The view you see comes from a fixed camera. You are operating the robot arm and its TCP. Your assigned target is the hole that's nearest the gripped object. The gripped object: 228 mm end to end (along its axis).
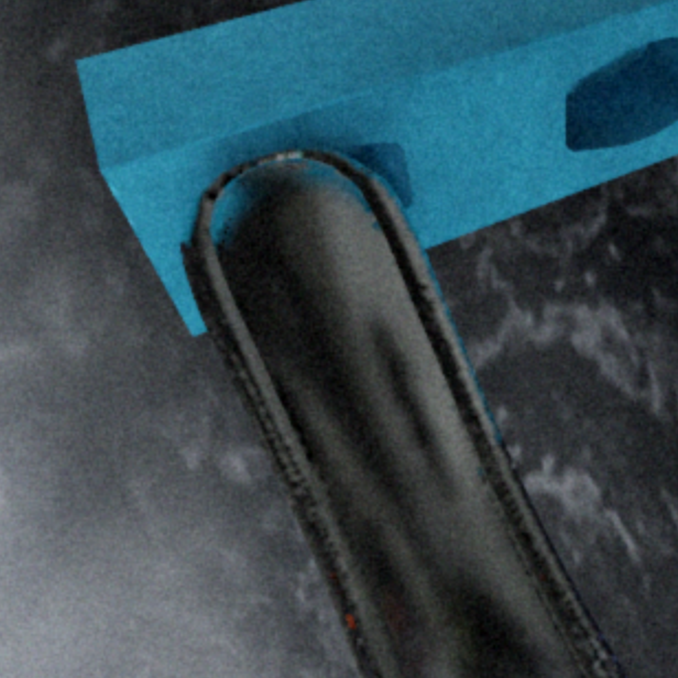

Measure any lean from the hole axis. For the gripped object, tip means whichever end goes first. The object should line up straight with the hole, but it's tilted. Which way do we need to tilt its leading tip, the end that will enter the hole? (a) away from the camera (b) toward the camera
b

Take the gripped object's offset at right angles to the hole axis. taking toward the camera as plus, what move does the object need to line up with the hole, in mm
-7.8 mm

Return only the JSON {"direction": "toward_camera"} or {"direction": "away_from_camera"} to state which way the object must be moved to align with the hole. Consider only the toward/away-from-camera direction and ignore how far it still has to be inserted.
{"direction": "away_from_camera"}
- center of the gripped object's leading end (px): (271, 180)
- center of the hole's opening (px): (312, 208)
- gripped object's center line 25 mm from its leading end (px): (313, 277)
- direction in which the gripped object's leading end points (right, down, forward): [-0.39, -0.49, 0.78]
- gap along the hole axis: 2.7 mm
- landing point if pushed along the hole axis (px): (265, 168)
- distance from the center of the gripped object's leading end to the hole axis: 8.3 mm
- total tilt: 12.4°
